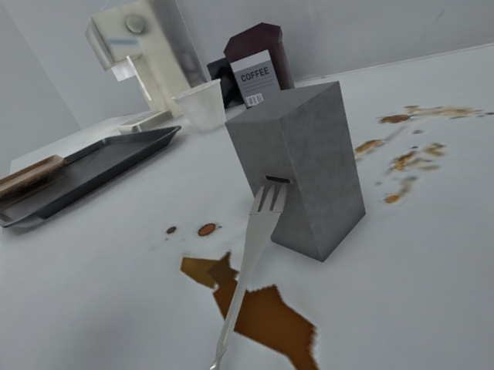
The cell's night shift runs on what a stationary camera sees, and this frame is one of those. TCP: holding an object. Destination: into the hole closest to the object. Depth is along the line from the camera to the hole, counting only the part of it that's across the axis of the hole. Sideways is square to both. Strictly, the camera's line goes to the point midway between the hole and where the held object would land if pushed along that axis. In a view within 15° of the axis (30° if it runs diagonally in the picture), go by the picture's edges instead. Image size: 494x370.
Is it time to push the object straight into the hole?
Not yet. Tilt the object's back end 23.5° toward the top of the picture and 14.7° to the far side, pivoting on its leading end. Shift the object 1 mm toward the top of the picture and 1 mm to the far side. Then push it straight in.

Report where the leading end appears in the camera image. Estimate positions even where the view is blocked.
[273, 186]

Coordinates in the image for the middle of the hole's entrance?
[277, 179]

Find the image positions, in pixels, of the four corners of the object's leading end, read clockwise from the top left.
[260, 186], [286, 183], [287, 185], [261, 189]

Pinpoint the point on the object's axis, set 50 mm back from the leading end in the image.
[241, 284]

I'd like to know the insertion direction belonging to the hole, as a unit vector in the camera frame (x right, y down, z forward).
[0.70, -0.52, 0.48]

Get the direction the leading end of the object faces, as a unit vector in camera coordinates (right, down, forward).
[0.29, -0.70, 0.65]

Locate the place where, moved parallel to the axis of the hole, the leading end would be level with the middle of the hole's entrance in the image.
[280, 180]
